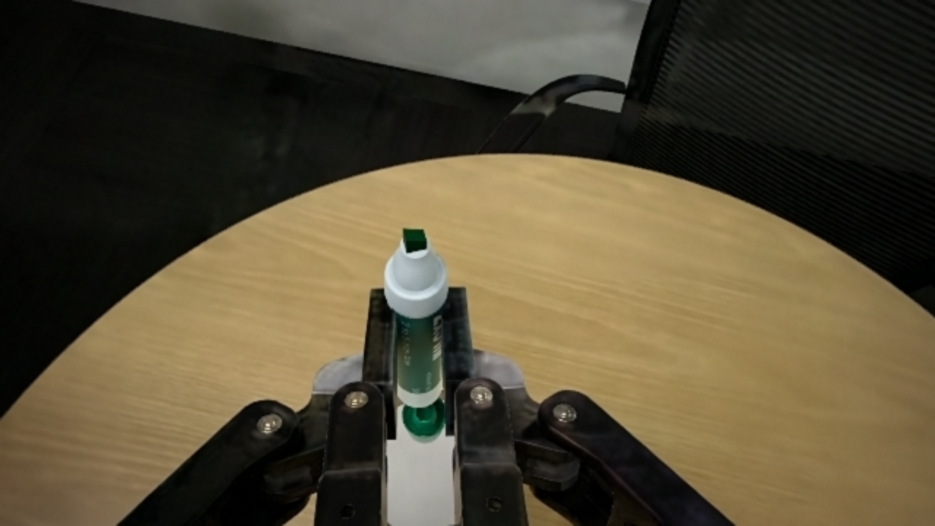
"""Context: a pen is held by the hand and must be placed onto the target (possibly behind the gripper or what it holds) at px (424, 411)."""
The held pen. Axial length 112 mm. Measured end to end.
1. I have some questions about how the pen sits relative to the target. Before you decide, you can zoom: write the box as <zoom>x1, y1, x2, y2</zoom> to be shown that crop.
<zoom>350, 310, 500, 460</zoom>
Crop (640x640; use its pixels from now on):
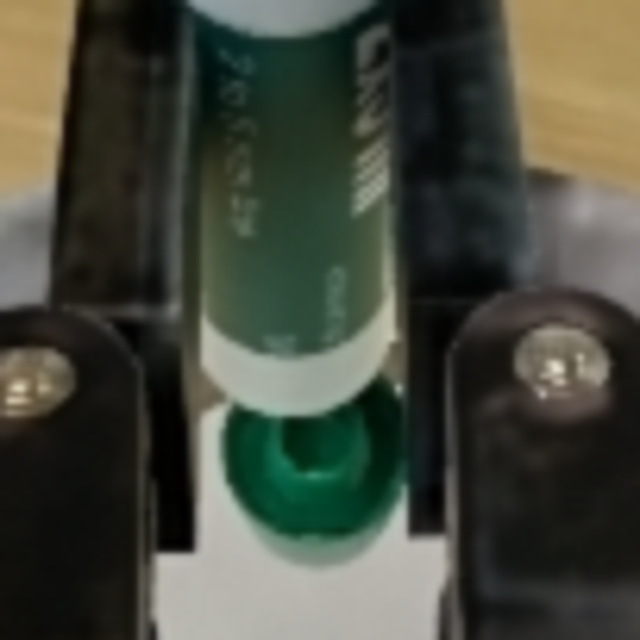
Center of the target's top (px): [317, 431]
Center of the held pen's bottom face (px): [293, 321]
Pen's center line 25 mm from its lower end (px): [290, 227]
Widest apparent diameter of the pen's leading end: 201 px
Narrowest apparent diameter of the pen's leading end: 190 px
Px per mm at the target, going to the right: 10.5
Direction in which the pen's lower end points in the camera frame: [-0.06, 0.49, 0.87]
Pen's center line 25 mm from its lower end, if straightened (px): [290, 240]
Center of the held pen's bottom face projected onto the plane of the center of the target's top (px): [294, 361]
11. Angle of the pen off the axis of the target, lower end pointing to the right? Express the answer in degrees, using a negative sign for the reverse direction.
0
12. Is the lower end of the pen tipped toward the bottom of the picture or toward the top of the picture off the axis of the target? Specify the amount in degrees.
3° down
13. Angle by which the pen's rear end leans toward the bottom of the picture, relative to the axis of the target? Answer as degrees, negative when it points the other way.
-3
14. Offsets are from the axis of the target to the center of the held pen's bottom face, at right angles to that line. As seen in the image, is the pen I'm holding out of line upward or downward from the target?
upward
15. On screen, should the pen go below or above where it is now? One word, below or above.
below
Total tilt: 3°
